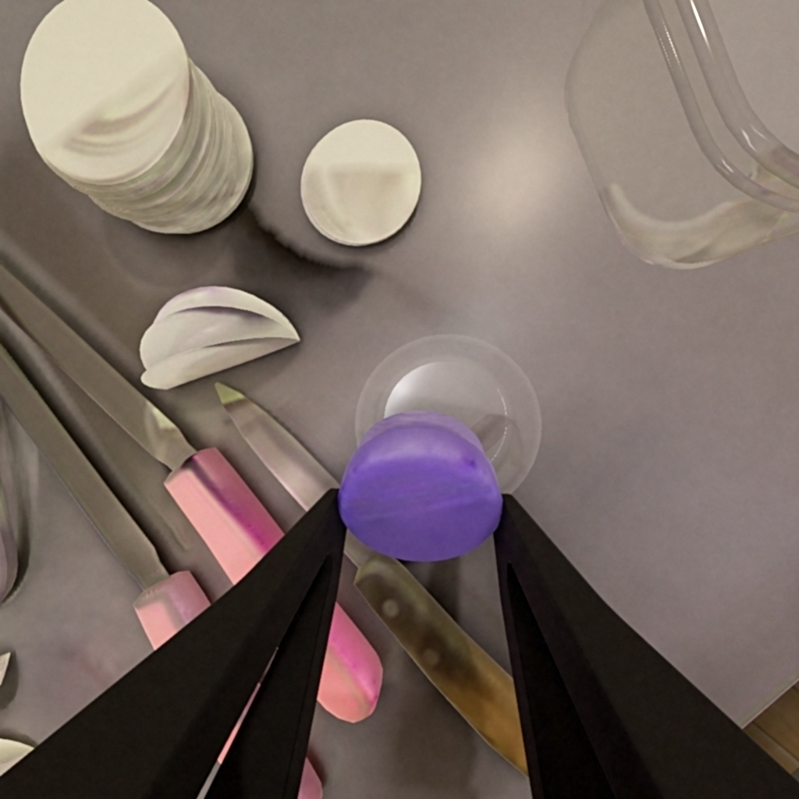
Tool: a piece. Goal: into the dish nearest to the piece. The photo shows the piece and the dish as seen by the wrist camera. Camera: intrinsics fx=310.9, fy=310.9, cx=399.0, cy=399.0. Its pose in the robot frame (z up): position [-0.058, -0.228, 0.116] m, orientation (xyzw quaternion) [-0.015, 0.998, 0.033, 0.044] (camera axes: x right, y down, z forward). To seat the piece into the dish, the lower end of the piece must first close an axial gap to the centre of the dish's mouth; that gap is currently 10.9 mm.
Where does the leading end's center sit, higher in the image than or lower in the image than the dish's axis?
Lower

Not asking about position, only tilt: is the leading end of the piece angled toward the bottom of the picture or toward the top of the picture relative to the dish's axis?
Up

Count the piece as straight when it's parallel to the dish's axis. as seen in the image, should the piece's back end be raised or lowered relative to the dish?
it should be raised.

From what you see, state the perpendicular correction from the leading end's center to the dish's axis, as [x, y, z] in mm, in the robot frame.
[-8.0, -9.3, 0.0]

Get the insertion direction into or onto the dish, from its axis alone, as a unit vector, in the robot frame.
[0.00, 0.00, -1.00]

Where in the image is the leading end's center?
(419, 463)

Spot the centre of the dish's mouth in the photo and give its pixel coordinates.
(445, 427)

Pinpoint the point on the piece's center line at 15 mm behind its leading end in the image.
(418, 503)

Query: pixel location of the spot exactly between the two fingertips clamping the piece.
(418, 505)

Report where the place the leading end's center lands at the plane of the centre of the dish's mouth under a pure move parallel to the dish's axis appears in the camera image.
(420, 454)
